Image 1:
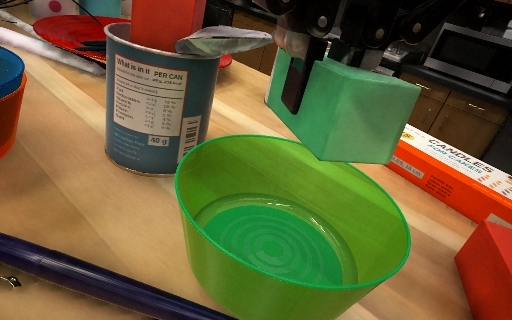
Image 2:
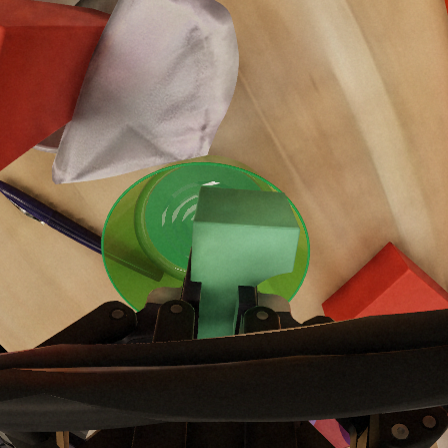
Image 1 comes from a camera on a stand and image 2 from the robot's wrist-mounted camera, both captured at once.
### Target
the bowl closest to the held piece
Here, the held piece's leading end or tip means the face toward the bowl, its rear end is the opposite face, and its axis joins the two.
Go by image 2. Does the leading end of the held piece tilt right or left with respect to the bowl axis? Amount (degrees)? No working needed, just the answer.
right, 1°

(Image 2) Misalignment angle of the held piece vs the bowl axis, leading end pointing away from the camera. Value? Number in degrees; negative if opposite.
4

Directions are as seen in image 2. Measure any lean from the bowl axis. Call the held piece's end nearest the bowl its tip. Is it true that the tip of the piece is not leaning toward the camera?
Yes

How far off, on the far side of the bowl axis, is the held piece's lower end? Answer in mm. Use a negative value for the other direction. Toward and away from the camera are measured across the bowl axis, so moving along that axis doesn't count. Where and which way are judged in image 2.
-19
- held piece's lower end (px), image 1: (318, 131)
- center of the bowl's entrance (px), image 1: (293, 189)
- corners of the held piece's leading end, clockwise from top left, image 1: (265, 105), (318, 111), (389, 165), (318, 162)
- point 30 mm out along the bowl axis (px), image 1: (312, 137)
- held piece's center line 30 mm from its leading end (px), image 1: (335, 76)
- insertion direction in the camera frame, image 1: [-0.23, 0.85, 0.48]
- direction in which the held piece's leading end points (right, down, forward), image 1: [-0.20, 0.88, 0.43]
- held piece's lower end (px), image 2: (235, 261)
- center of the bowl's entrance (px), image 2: (204, 262)
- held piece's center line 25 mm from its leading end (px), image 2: (236, 292)
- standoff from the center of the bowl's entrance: 25 mm
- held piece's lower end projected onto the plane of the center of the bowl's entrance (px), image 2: (234, 234)
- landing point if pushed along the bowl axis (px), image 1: (304, 169)

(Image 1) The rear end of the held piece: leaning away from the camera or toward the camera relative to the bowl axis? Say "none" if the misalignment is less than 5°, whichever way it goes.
none
